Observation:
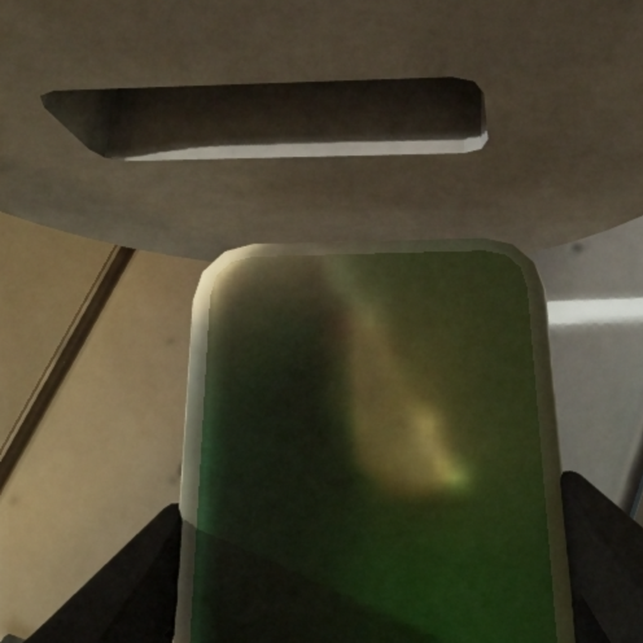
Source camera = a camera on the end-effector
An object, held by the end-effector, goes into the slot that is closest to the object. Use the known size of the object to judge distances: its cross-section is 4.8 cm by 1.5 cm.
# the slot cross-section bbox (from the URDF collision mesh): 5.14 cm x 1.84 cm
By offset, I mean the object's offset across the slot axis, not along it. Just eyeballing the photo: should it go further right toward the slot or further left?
It should go further left.

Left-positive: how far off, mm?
-14.3 mm

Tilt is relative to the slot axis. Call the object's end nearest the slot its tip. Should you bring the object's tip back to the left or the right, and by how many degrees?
The right, 3.5°

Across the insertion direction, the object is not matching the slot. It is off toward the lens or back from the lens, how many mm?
Back from the lens, 23.8 mm.

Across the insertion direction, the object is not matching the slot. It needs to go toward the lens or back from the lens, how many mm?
Toward the lens, 23.8 mm.

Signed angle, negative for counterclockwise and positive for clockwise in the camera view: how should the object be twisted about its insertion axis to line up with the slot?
-7.4°

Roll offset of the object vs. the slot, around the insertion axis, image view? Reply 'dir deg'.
cw 7.4
